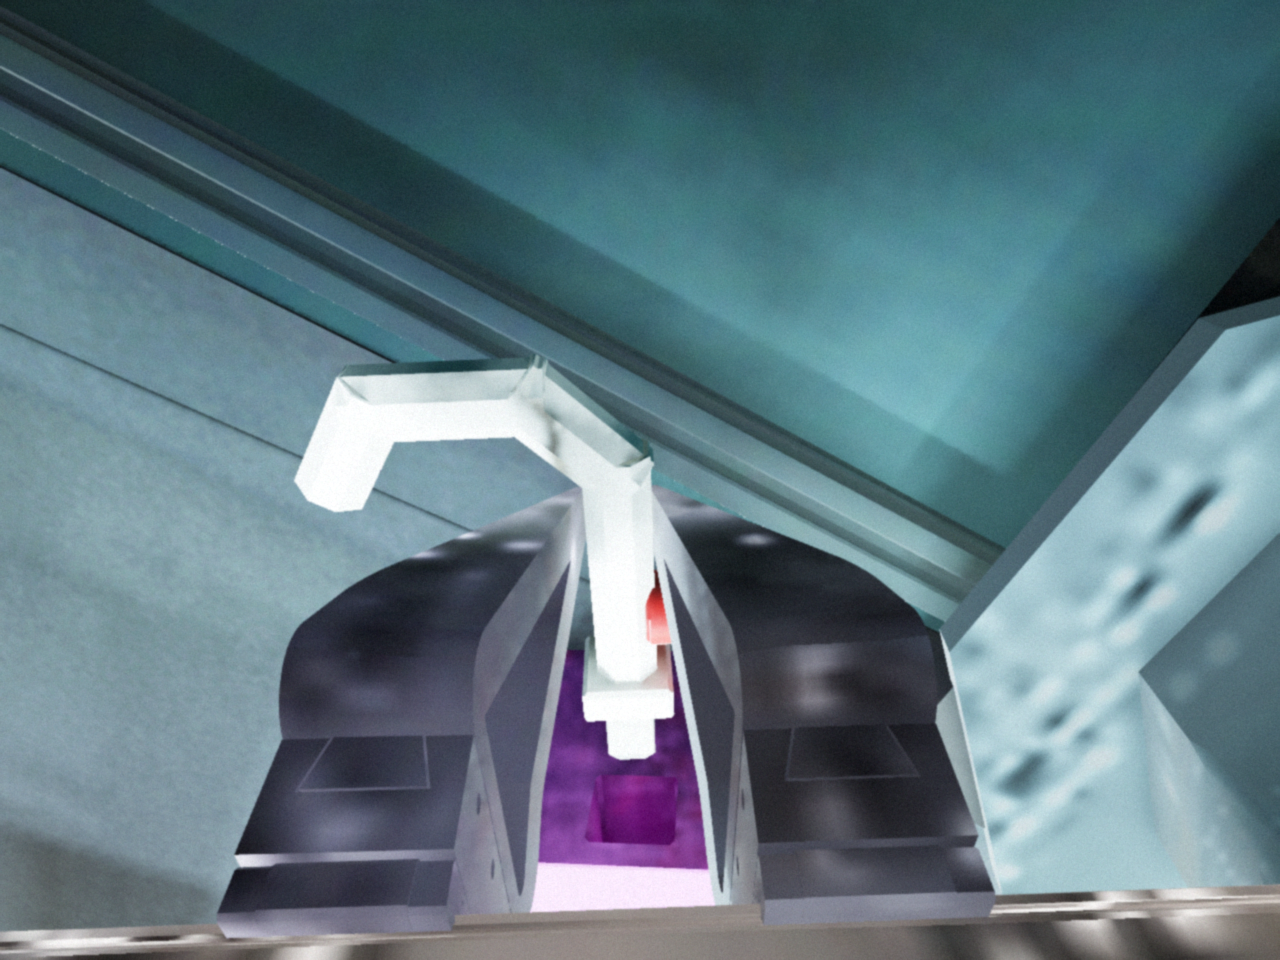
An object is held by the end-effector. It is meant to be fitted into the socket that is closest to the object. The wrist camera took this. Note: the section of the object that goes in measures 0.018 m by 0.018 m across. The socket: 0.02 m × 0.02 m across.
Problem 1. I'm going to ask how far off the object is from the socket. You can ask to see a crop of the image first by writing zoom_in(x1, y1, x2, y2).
zoom_in(410, 520, 830, 940)
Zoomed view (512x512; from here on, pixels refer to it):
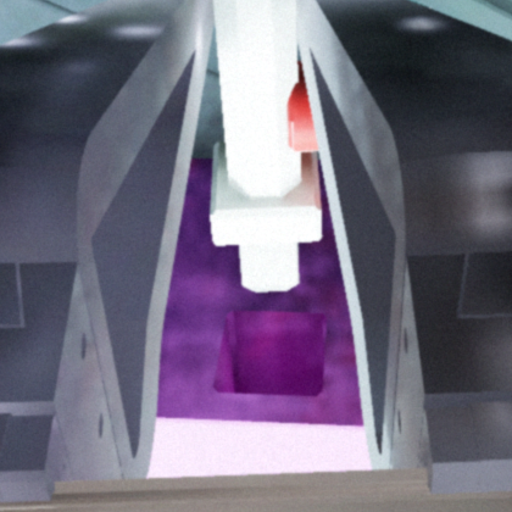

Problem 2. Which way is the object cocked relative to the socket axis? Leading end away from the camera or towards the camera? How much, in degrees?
7° away

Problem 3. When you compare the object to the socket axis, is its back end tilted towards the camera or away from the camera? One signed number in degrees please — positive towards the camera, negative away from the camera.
7
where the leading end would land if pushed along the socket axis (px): (276, 352)

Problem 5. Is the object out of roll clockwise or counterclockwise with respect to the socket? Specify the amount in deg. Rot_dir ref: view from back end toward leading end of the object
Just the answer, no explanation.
6° counterclockwise
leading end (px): (271, 278)
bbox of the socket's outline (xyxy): [211, 310, 327, 396]
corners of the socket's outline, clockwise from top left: (227, 310), (327, 313), (322, 396), (211, 392)
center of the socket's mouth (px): (272, 351)

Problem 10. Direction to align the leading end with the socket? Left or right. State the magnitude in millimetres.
0.8 mm left

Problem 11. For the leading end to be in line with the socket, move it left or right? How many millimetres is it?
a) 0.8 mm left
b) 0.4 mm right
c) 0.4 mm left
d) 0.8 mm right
a

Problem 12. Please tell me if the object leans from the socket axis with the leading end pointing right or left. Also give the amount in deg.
1° left

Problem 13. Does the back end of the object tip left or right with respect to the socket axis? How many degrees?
1° right
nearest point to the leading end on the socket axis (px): (266, 277)
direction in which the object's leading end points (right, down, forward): [0.03, 0.86, 0.51]

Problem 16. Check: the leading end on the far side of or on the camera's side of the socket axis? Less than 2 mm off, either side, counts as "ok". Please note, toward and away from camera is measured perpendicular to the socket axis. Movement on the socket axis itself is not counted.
ok
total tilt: 7°
